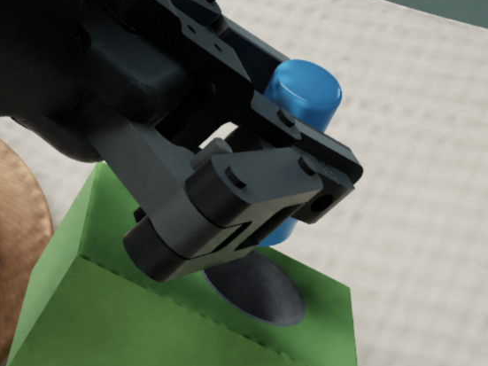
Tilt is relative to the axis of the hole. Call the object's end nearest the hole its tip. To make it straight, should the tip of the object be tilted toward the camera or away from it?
The tip should be tilted 14° toward the camera.
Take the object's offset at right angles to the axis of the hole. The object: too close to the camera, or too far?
Too far
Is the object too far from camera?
Yes
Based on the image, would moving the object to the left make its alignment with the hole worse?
Yes
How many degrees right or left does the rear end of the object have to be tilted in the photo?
5° right.
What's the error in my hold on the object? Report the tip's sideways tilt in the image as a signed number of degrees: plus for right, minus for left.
5°
